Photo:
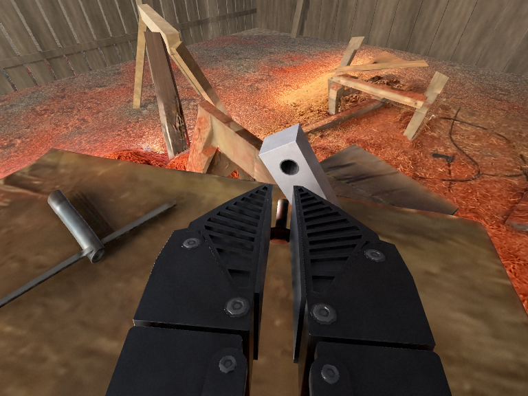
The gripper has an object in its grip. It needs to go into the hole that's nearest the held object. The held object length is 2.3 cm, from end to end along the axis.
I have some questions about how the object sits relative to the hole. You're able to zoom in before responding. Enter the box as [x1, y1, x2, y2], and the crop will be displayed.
[220, 160, 370, 310]
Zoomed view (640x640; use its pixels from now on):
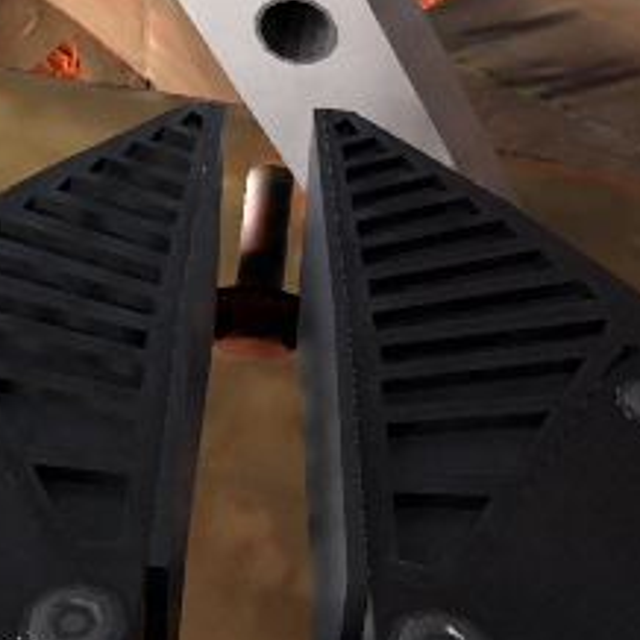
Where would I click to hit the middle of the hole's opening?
(295, 31)
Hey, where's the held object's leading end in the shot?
(272, 172)
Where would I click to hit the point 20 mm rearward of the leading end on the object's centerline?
(259, 329)
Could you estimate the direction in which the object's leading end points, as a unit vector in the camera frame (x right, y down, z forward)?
[0.11, -0.89, 0.43]
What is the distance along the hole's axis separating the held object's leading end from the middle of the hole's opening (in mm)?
18.0 mm
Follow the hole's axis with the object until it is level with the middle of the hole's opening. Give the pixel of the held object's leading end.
(290, 79)
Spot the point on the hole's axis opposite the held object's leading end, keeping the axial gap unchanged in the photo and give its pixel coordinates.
(277, 123)
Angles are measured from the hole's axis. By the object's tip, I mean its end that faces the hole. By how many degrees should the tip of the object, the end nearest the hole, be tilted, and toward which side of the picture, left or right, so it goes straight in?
6.0° to the right
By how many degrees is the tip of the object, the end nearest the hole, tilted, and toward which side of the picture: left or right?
6.0° to the left
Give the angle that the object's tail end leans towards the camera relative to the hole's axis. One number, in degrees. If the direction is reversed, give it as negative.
-19.3
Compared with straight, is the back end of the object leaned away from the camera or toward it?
Away from the camera
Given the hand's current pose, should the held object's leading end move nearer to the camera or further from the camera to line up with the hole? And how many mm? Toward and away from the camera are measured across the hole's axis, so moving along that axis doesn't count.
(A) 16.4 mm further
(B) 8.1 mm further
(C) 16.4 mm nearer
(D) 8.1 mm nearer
D
